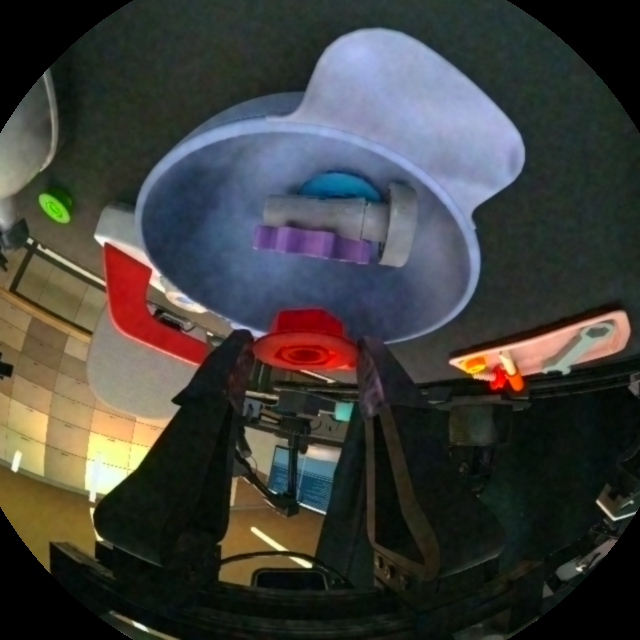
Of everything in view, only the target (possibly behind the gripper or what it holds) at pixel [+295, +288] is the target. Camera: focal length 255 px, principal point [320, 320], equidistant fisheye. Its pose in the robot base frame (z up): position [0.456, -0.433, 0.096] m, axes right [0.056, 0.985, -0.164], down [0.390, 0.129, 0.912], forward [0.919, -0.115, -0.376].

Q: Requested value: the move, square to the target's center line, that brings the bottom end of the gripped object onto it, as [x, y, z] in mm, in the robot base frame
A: [-10.5, -4.6, 0.0]
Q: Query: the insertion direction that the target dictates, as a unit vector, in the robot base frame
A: [0.00, 0.00, -1.00]
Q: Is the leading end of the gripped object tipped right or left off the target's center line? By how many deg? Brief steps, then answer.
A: Leading end at [306, 325]
10 mm back along its center line: [305, 350]
If it were straight, that would be at [301, 351]
The difference has a component of 3.9 px right
At about 2.84 px/mm, that's 3.9 / 2.84 = 1.4 mm
Its tail end leans asin(1.4 / 10) = 8° that way, so its leading end points left
Final answer: left, 8°
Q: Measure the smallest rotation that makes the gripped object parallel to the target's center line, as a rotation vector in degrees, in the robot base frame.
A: [9, 5, 0]
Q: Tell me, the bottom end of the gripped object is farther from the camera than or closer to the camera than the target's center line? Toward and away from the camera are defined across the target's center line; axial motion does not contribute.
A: farther
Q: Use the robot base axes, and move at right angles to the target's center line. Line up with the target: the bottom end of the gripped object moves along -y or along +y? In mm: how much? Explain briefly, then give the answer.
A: Move right ≈ -6.7 mm, along [0.21, 0.98, 0.00]
Move farther from the camera ≈ -9.2 mm, along [0.98, -0.21, 0.00]
y: -6.7 × 0.98 + -9.2 × -0.21 = -4.6 mm
Final answer: -y, 4.6 mm
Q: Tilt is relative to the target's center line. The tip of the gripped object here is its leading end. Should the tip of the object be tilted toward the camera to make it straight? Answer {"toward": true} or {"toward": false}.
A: {"toward": true}
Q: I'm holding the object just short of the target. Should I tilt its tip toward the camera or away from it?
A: Toward the camera.
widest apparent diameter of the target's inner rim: 331 px
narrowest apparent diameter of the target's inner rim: 200 px
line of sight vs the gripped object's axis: 64°
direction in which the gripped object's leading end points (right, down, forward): [0.01, -0.89, 0.46]
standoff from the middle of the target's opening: 8.8 mm
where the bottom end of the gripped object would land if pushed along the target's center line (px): [310, 303]
